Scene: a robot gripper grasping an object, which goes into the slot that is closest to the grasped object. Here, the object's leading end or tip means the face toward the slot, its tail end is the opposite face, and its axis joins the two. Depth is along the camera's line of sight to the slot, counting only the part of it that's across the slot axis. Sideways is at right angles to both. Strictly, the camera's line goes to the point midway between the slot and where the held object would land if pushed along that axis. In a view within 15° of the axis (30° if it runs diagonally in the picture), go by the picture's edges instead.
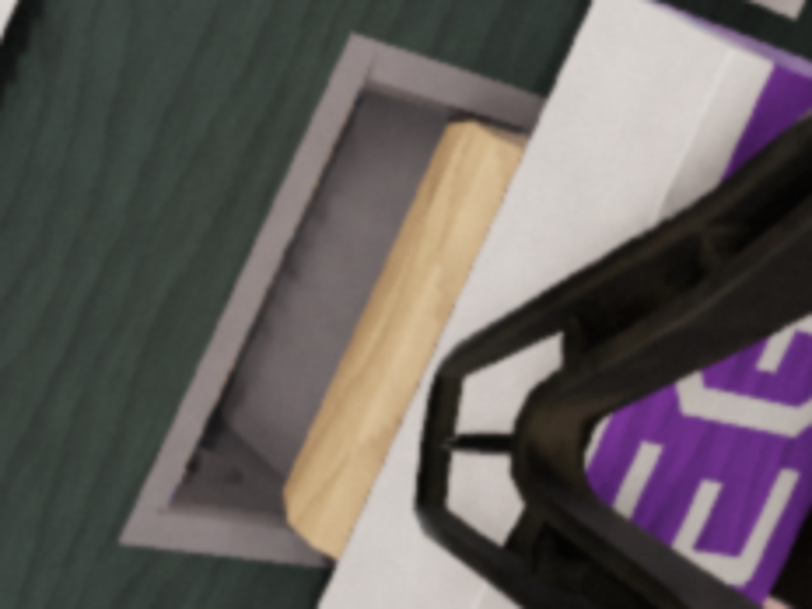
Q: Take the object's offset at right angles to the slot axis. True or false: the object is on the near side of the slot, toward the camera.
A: False

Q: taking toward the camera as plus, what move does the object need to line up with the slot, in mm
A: +5.7 mm

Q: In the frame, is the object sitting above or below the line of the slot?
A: Above
